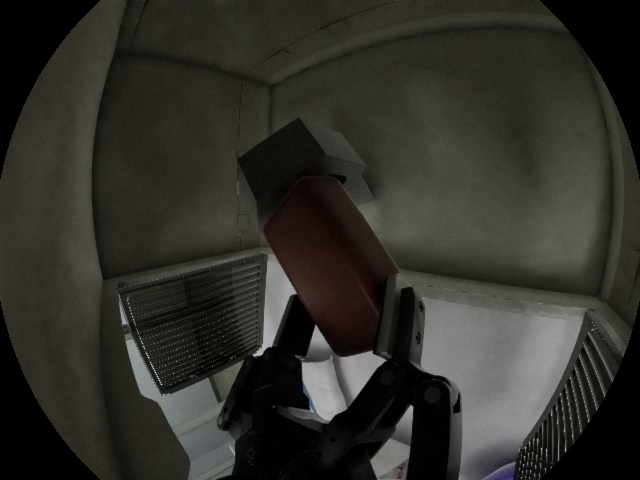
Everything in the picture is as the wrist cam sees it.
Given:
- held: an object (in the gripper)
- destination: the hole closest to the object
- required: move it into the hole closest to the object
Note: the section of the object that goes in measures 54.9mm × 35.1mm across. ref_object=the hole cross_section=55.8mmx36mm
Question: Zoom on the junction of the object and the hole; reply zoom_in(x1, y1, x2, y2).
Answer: zoom_in(170, 140, 480, 450)
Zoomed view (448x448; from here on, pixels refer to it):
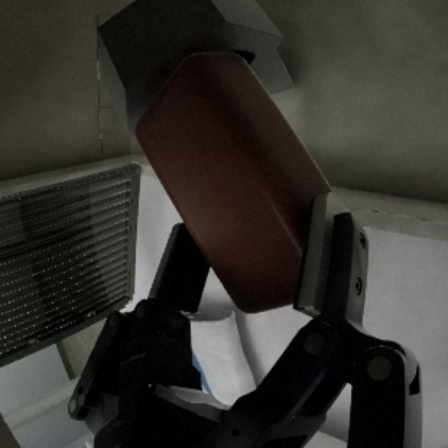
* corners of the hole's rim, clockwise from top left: (215, 46), (261, 53), (195, 116), (148, 122)
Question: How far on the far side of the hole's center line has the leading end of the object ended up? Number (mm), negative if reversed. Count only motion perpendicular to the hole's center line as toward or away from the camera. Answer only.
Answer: -19.1
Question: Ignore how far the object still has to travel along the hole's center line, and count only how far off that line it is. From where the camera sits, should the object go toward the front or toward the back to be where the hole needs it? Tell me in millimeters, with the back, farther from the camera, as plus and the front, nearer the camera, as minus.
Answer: +19.1 mm
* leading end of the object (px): (180, 87)
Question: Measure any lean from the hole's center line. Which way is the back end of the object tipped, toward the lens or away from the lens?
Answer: Away from the lens
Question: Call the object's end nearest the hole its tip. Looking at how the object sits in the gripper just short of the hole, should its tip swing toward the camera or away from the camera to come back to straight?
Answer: Its tip should swing 1.8° away from the camera.
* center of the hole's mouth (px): (203, 87)
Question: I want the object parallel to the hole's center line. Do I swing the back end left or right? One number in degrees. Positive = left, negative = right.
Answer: 2.3
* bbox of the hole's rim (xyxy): [148, 46, 261, 122]
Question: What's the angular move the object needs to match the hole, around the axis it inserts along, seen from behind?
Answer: 2.7 degrees clockwise
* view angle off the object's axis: 66.4 degrees
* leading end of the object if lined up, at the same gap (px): (206, 91)
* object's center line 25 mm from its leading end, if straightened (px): (207, 135)
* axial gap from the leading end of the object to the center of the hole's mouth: 2.8 mm
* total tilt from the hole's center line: 2.9 degrees
